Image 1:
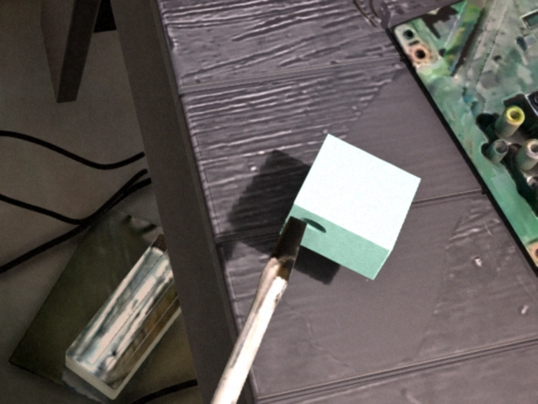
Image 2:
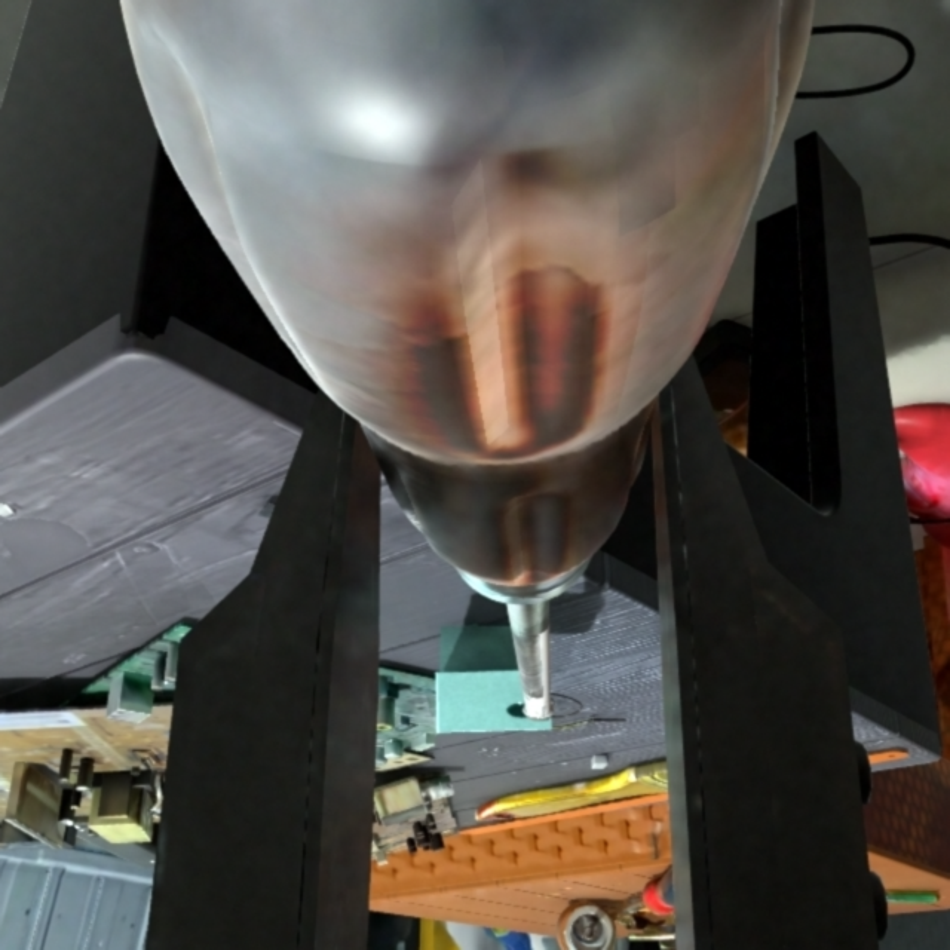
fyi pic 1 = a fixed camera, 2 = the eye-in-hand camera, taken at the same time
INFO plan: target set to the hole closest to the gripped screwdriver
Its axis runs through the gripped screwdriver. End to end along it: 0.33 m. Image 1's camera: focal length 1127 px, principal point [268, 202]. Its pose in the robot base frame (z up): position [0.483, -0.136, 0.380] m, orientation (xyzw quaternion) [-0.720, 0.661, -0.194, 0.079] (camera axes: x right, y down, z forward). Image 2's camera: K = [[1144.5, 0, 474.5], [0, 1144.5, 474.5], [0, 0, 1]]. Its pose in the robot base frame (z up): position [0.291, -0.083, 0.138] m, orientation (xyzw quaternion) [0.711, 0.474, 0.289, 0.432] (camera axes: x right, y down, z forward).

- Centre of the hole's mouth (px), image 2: [522, 710]
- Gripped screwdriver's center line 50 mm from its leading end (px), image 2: [537, 699]

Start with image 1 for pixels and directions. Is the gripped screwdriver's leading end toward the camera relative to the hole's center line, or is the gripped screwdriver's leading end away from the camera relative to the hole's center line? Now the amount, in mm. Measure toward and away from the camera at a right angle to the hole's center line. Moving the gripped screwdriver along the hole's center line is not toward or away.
Toward, 3.1 mm

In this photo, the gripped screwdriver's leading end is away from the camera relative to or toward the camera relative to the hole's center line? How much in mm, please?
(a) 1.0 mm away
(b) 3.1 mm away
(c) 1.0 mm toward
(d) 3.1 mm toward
d
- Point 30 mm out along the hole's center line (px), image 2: [525, 708]
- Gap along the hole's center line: 3.0 mm

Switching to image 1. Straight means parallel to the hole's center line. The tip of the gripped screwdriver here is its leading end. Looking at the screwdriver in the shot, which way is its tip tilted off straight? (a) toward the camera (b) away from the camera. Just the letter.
a

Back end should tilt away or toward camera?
toward
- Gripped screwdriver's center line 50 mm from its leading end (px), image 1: [246, 347]
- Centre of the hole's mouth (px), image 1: [313, 225]
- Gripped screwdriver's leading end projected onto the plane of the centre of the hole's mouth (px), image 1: [301, 213]
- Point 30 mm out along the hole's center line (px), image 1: [281, 292]
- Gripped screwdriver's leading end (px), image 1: [298, 219]
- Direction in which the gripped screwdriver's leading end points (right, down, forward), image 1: [0.33, -0.77, 0.55]
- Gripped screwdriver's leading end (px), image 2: [539, 719]
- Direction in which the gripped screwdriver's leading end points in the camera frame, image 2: [0.06, 0.31, 0.95]
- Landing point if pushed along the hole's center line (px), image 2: [538, 719]

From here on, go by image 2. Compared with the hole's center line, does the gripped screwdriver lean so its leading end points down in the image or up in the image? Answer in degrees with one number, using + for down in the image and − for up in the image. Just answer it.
6

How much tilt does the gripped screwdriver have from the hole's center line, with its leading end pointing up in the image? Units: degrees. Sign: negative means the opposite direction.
-6
